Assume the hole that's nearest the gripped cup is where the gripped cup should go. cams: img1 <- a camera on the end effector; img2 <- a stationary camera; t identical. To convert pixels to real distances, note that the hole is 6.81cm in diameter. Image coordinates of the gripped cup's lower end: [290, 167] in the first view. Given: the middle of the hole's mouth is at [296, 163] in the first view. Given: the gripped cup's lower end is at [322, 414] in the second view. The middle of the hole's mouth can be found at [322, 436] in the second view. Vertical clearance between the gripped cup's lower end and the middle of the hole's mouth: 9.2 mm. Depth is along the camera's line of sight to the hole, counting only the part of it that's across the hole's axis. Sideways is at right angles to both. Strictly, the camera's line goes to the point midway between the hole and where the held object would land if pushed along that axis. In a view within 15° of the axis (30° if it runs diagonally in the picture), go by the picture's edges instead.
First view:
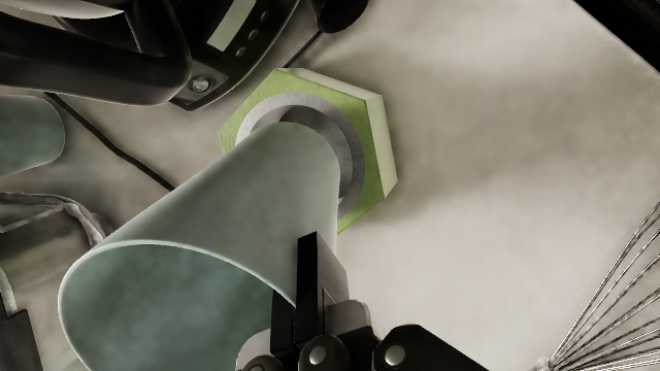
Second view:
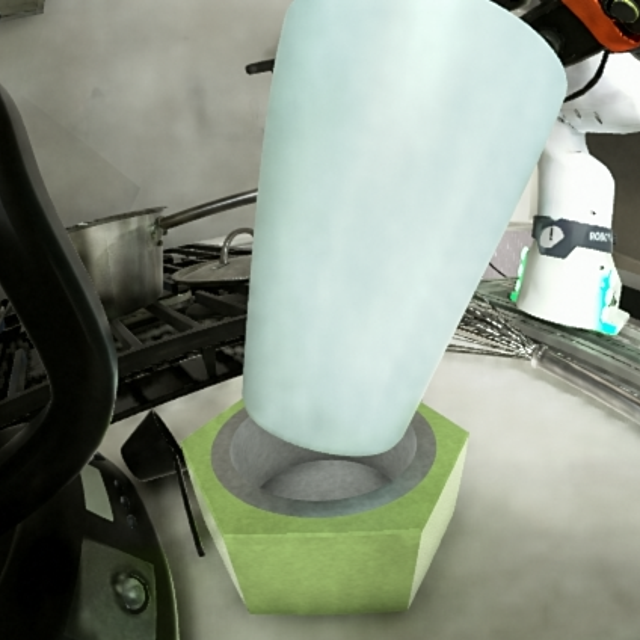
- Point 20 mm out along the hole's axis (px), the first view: [282, 171]
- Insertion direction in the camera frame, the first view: [0.32, -0.25, 0.91]
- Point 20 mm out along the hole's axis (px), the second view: [320, 387]
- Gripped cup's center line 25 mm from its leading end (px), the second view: [340, 348]
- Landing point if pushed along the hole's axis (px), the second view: [323, 436]
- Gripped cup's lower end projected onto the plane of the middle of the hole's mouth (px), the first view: [296, 164]
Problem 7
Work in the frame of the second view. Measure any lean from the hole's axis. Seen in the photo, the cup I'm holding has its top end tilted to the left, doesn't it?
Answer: No
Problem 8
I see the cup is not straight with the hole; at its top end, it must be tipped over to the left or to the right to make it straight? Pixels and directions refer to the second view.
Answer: It must be tipped to the left.
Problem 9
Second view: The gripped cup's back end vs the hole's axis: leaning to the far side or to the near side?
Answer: Far side
